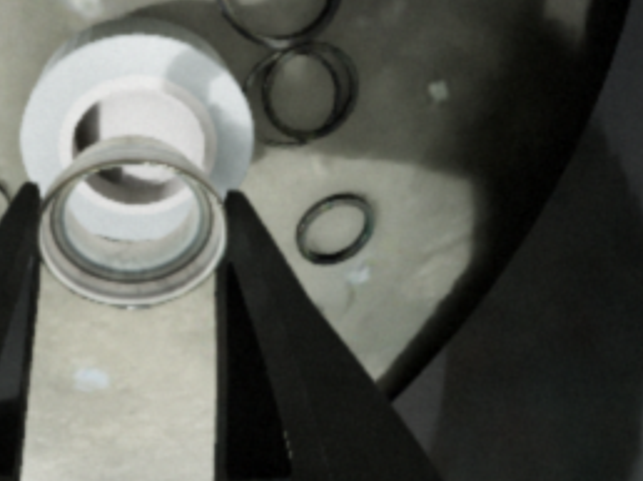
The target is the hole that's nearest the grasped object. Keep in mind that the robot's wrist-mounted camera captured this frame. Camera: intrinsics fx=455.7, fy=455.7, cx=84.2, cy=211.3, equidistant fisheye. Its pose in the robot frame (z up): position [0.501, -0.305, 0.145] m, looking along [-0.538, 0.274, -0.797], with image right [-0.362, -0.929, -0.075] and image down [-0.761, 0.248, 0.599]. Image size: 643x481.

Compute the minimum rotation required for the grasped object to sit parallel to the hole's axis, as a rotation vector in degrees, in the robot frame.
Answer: [0, 1, 0]
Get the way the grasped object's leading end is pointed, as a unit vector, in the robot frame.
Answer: [0.01, 0.01, -1.00]
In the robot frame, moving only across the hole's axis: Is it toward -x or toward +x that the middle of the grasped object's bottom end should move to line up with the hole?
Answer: -x
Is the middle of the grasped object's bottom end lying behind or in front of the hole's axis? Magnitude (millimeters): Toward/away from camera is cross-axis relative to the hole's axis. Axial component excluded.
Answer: 5.2 mm in front
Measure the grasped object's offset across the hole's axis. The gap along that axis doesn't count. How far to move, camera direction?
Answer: 5.2 mm away from the camera.
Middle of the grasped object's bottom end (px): x=131, y=196
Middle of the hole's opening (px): x=138, y=150
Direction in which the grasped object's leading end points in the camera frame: [0.06, -0.61, 0.79]
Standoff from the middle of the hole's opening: 31.5 mm
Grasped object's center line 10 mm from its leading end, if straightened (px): x=131, y=221
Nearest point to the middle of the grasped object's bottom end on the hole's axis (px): x=140, y=212
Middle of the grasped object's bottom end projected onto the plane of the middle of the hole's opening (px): x=129, y=136
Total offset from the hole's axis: 5.7 mm
